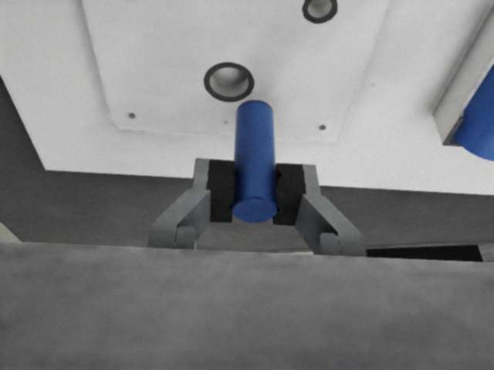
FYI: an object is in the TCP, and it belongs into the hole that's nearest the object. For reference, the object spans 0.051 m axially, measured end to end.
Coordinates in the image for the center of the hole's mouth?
(229, 83)
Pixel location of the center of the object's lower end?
(254, 113)
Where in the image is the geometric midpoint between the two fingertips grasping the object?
(254, 171)
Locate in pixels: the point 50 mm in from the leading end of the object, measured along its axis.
(254, 210)
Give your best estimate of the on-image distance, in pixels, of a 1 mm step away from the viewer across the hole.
1.8
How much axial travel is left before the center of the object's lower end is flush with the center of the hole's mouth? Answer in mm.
12 mm
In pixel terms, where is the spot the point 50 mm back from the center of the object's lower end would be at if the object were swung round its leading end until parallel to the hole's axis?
(253, 211)
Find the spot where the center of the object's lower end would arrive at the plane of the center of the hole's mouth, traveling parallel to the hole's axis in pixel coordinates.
(254, 93)
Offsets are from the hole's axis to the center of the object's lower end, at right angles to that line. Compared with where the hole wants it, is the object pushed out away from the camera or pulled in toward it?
Pushed out
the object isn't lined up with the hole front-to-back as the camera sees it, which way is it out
back, away from the camera
